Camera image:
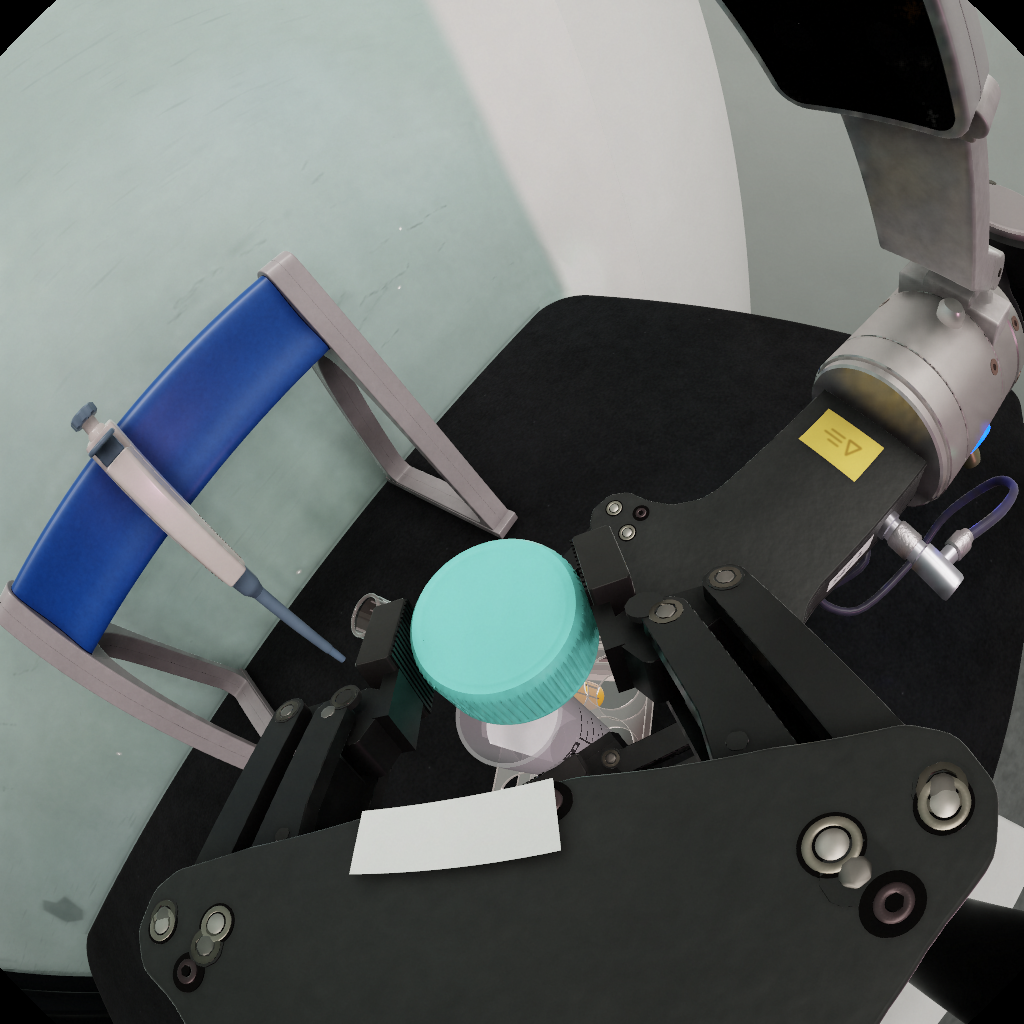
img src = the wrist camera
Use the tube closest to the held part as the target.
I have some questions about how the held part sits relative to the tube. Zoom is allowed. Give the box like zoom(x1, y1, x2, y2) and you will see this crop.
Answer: zoom(360, 520, 750, 910)
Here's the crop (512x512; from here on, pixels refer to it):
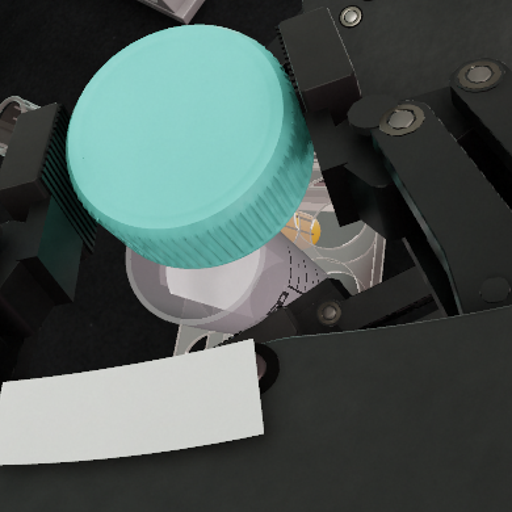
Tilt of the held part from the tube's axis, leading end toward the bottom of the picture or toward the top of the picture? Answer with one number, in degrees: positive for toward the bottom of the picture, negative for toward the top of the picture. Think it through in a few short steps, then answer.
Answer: Leading end at (201, 160)
10 mm back along its center line: (179, 132)
If it were straight, that would be at (176, 136)
The difference has a component of 4.5 px toward the top of the picture
At about 6.62 px/mm, that's 4.5 / 6.62 = 0.7 mm
Its back end leans asin(0.7 / 10) = 4° that way, so its leading end points toward the bottom of the picture
Answer: 4
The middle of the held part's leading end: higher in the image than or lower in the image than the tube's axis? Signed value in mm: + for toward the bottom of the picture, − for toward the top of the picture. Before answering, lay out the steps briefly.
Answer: Leading end at (201, 160), tube at (192, 251)
Gap along the axis ≈ 24.9 mm
Pushed straight on, it lands at (248, 204)
Its miss has a component of 42.4 px toward the top of the picture
Scale that way ≈ 5.11 px/mm
Offset = 42.4 / 5.11 = 8.3 mm
Answer: -8.3
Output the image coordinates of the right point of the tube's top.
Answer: (266, 245)
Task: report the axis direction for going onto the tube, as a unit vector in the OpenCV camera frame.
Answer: [0.35, 0.56, 0.75]
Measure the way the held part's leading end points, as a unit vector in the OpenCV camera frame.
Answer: [0.31, 0.62, 0.72]
